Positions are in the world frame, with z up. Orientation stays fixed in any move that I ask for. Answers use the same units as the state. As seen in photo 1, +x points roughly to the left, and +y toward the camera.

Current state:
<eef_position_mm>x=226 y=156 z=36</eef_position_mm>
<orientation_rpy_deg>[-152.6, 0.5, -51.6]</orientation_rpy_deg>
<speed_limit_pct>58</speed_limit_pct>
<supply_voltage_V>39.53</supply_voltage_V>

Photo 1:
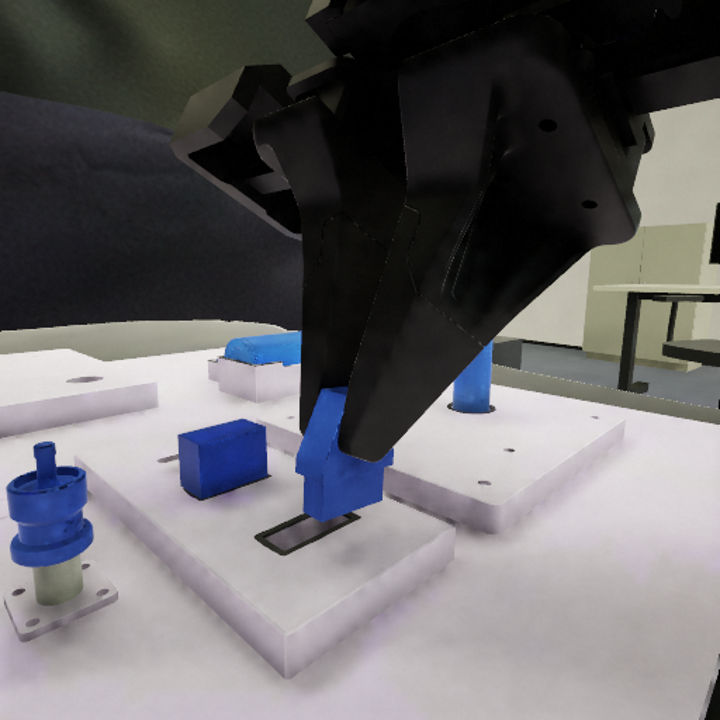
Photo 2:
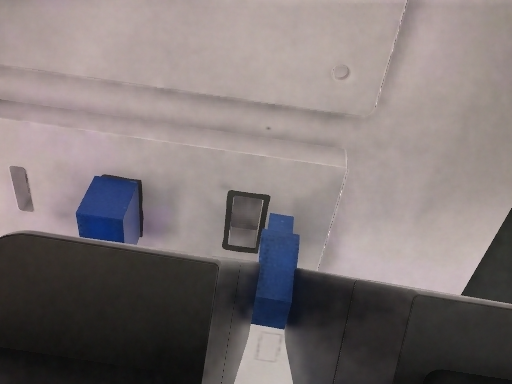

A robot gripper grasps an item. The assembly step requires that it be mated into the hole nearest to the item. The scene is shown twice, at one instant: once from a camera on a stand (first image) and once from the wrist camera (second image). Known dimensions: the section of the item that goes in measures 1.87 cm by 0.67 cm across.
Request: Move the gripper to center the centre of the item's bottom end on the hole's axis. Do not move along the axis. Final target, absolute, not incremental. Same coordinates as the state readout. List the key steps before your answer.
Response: Now at x=226 y=156 z=36
Move by x=8 y=-6 z=0
x: 226 + 8 = 234
y: 156 - 6 = 150
z: 36 + 0 = 36
Answer: x=234 y=150 z=36
